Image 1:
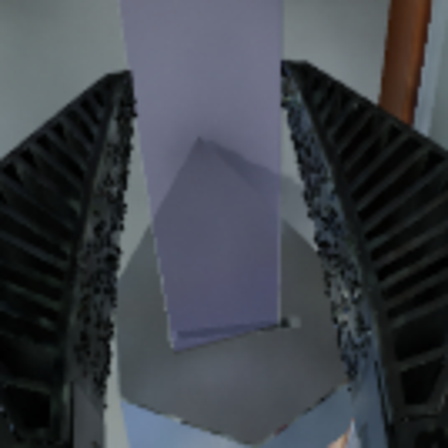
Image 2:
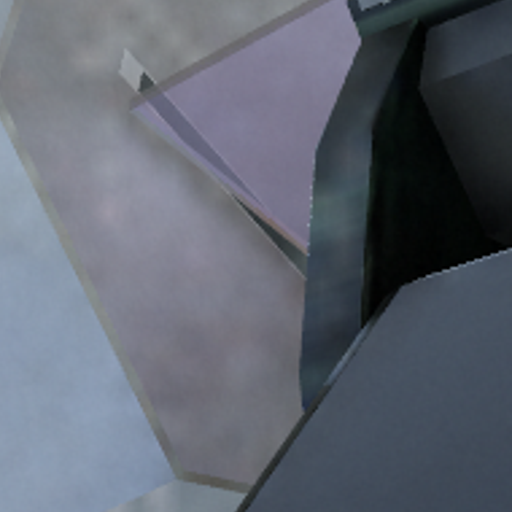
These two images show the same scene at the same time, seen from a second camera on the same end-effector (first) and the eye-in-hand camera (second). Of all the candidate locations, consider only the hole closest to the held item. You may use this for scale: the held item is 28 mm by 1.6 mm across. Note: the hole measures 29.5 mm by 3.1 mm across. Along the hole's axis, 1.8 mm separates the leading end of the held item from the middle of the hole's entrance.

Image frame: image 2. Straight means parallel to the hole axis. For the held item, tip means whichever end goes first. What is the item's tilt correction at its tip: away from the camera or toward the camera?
The tip needs 3° toward the camera.

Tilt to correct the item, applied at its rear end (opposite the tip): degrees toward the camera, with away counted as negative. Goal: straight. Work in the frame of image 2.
-3°

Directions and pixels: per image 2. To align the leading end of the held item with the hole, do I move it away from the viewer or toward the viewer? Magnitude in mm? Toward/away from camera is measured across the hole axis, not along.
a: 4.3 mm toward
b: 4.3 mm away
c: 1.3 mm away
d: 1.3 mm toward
b

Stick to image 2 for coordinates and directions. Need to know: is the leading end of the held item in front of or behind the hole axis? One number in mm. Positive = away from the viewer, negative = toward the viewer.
-4.3

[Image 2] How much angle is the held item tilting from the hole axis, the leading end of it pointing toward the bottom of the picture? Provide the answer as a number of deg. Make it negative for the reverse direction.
1

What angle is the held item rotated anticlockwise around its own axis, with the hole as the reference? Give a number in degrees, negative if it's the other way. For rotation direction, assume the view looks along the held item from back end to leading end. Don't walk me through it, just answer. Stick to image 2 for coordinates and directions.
9

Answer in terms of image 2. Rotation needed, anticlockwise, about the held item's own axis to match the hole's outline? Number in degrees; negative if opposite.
-9

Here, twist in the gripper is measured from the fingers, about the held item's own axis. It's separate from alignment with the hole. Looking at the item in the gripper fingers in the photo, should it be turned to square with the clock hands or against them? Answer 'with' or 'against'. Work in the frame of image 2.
with

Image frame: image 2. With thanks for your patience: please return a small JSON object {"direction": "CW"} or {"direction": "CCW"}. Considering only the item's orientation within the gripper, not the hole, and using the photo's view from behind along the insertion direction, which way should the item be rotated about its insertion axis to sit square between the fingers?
{"direction": "CW"}
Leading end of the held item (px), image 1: [226, 337]
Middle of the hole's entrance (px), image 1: [234, 329]
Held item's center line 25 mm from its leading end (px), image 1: [222, 283]
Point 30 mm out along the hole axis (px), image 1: [235, 259]
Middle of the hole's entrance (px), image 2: [232, 183]
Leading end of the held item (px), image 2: [228, 184]
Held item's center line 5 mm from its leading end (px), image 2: [270, 162]
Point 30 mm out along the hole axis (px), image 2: [497, 53]
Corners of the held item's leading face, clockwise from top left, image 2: [130, 97], [319, 252], [319, 265], [129, 111]
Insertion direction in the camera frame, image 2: [-0.85, 0.45, 0.28]
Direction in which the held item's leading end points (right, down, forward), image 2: [-0.82, 0.47, 0.32]
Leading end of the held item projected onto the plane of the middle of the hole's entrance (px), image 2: [213, 192]
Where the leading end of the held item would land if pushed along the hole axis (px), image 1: [226, 341]

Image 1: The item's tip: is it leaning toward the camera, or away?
away

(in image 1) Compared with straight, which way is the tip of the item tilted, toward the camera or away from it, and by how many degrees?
Away from the camera, 2°
